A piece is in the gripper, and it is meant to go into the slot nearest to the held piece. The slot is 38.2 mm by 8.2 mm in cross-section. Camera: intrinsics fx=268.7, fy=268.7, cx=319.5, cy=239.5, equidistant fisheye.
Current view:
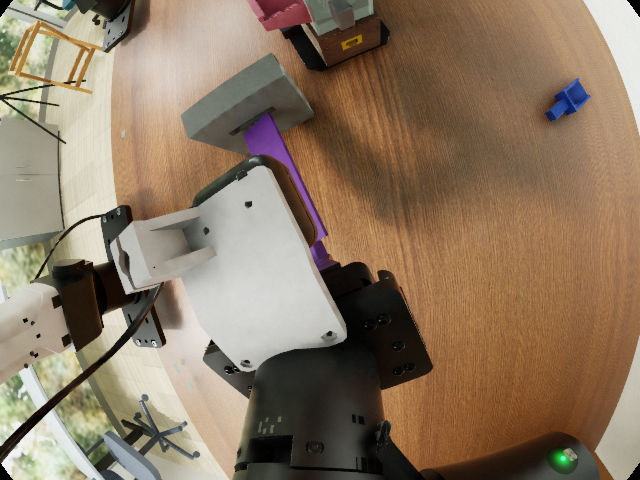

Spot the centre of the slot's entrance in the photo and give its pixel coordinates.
[251, 121]

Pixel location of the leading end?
[255, 123]

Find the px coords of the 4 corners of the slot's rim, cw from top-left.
[232, 131], [268, 108], [272, 111], [236, 133]

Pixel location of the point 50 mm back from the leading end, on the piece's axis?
[277, 170]

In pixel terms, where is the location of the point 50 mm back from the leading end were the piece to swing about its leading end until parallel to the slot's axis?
[278, 172]

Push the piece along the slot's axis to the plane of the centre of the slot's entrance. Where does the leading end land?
[254, 120]

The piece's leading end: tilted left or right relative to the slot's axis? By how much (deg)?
0°

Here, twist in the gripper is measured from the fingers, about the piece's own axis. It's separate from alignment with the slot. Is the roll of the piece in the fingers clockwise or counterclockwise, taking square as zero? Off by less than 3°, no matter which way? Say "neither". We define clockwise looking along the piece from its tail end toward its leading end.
counterclockwise

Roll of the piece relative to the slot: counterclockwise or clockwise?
counterclockwise

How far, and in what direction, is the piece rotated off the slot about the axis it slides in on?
20 degrees counterclockwise

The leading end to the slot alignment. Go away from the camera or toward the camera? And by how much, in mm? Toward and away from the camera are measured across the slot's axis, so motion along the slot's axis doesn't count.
toward, 0.1 mm

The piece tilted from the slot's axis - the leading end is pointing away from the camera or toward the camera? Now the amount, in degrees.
away, 7°

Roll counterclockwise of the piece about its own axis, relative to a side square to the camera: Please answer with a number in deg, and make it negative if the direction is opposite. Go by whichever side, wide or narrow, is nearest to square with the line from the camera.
36

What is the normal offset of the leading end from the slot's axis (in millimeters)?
2.4 mm
